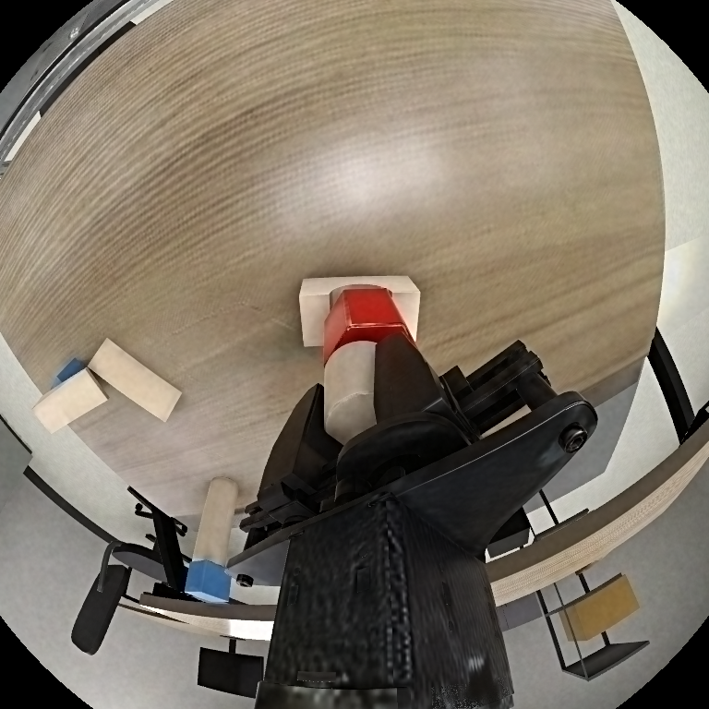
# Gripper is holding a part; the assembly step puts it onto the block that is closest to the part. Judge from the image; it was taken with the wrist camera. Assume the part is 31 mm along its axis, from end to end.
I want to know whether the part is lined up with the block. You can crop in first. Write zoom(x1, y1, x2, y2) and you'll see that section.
zoom(240, 260, 460, 480)
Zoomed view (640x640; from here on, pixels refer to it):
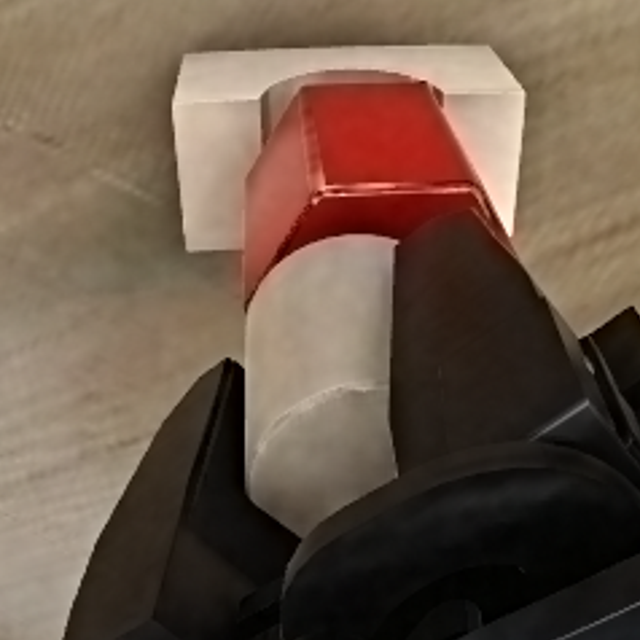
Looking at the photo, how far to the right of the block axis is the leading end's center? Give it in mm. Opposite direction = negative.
-6
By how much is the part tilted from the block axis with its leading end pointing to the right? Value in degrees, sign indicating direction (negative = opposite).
0
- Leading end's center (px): [353, 325]
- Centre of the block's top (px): [392, 307]
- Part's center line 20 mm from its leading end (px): [368, 421]
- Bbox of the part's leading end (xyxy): [246, 231, 457, 406]
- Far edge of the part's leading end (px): [370, 404]
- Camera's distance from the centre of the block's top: 12.3 cm
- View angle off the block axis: 35°
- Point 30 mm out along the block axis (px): [428, 456]
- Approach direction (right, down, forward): [-0.08, -0.53, 0.85]
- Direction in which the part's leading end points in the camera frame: [-0.07, -0.52, 0.85]
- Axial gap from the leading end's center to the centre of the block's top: 3 mm
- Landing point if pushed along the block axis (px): [351, 313]
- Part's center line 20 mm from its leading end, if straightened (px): [369, 422]
